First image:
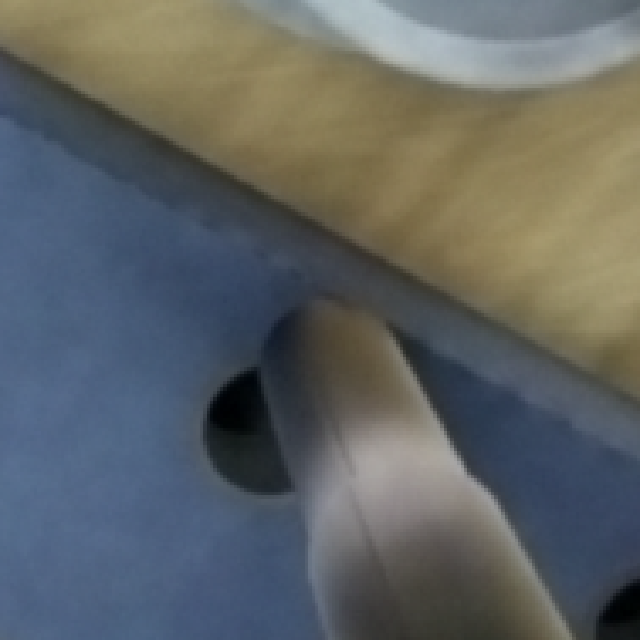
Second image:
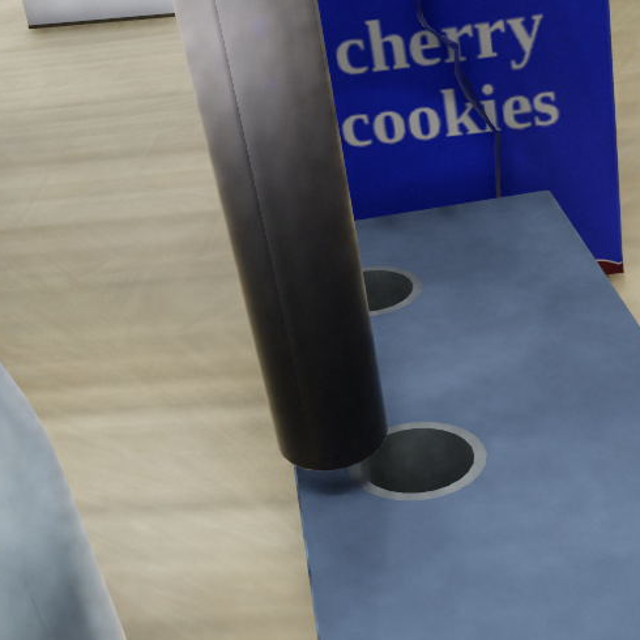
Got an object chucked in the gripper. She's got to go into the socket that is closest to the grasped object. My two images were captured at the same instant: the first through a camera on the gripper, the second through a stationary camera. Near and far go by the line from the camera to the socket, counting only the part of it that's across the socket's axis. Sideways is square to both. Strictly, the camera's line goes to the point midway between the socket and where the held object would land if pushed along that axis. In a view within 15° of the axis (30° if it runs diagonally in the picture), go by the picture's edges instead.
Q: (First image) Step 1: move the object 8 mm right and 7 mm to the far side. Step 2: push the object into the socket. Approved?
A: Not yet. That move goes the wrong way. Swing the object's rear end 5° to the far side, pivoting on its leading end. Move the object 8 mm left and 7 mm to the far side. Then push it straight in.
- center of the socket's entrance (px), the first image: [273, 430]
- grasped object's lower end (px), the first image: [328, 364]
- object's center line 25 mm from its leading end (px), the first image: [354, 427]
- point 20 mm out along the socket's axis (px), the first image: [297, 497]
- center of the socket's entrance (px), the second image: [416, 459]
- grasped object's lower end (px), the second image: [333, 437]
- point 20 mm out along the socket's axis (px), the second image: [403, 330]
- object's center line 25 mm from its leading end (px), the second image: [300, 276]
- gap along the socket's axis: 6 mm
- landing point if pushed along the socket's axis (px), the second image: [338, 474]
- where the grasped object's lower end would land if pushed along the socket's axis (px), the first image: [320, 346]
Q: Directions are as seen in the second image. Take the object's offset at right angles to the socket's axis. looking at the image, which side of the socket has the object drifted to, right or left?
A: left
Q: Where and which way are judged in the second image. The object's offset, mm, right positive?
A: -11 mm
